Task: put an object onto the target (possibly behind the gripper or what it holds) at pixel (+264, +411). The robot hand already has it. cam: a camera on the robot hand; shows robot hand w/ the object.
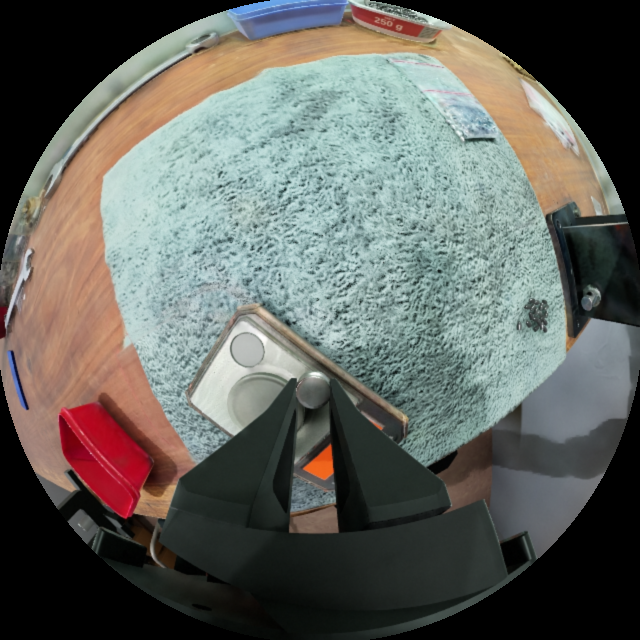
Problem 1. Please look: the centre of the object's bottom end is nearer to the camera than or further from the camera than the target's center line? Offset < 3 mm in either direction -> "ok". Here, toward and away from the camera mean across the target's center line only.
nearer
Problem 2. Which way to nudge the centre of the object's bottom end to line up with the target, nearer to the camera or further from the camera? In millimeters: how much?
25 mm further
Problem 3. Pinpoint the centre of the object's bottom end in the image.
(313, 385)
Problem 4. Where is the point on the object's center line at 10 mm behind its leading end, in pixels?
(313, 392)
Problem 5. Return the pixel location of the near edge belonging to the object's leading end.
(318, 370)
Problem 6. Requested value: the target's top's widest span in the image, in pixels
80
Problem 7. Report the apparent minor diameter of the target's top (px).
65
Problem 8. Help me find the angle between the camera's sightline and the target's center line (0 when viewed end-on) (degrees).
33.1
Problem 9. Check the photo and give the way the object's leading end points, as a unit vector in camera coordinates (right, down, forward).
[-0.01, -0.04, 1.00]
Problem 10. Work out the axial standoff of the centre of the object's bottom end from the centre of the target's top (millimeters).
4
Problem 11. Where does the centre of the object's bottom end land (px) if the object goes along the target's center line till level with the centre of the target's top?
(313, 383)
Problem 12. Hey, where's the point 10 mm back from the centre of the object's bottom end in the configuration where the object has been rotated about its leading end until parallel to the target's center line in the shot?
(313, 394)
